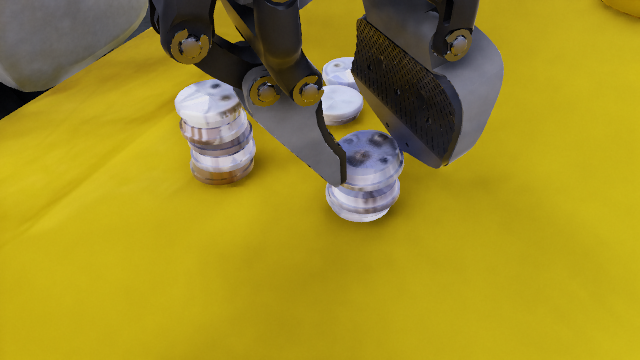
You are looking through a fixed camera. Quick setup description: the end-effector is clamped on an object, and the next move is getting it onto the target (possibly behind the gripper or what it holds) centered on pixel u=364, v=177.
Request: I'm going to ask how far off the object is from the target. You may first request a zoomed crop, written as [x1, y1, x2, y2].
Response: [310, 130, 430, 250]
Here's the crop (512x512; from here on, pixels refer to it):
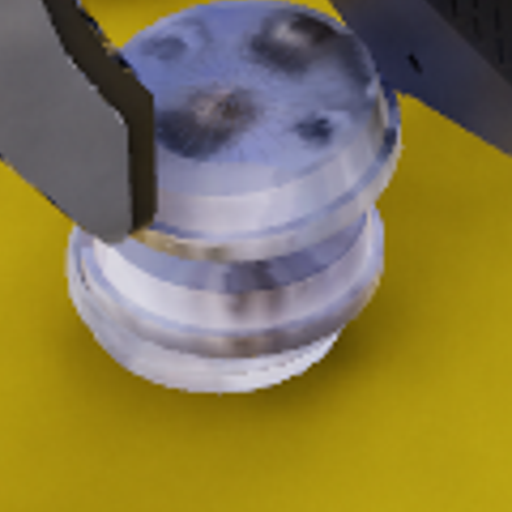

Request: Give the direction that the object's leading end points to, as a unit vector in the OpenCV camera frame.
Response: [0.17, 0.69, 0.70]

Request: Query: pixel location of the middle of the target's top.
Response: (231, 202)

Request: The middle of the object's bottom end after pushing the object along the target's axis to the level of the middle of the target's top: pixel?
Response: (241, 222)

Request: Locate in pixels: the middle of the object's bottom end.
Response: (242, 151)

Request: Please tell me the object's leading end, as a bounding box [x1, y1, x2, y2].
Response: [87, 44, 401, 267]

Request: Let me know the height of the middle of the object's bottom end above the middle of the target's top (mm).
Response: 8 mm

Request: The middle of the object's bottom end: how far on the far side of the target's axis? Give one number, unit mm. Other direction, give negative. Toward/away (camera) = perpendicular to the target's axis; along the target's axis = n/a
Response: -3

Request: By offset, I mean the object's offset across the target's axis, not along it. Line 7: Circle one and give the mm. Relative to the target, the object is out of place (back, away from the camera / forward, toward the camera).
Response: Forward, toward the camera, 3 mm

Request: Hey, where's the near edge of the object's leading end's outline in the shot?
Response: (242, 267)

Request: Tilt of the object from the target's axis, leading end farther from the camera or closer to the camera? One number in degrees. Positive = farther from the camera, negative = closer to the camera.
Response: 6

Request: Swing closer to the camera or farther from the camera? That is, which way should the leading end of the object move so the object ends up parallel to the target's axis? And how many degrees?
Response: closer, 6 degrees

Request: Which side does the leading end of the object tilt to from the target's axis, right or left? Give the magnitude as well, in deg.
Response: right, 7 degrees

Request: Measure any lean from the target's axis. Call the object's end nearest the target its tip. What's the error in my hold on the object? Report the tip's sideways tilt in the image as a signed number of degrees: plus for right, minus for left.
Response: 7°
